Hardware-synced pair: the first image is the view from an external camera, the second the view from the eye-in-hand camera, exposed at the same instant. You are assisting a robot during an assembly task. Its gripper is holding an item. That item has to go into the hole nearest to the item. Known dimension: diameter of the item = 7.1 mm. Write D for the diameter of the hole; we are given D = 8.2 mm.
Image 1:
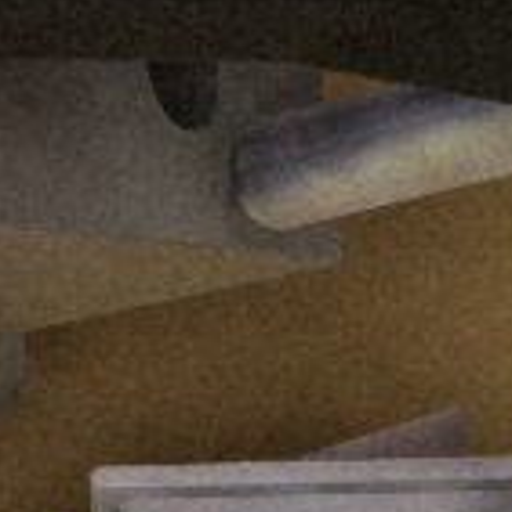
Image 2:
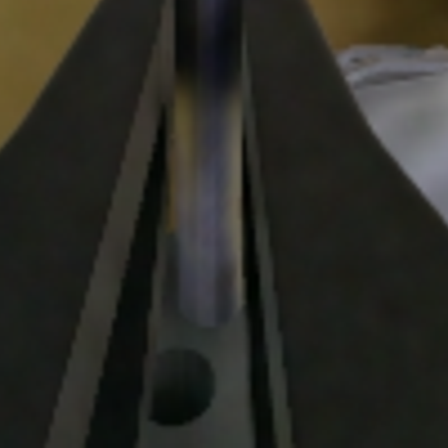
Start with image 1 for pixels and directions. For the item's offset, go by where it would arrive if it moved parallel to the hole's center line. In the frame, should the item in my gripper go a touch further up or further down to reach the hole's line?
up

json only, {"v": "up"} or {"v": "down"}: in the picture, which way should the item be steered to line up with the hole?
{"v": "up"}

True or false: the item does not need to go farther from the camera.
True

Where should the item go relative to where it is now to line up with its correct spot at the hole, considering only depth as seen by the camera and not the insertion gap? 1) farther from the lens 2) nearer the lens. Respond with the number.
2
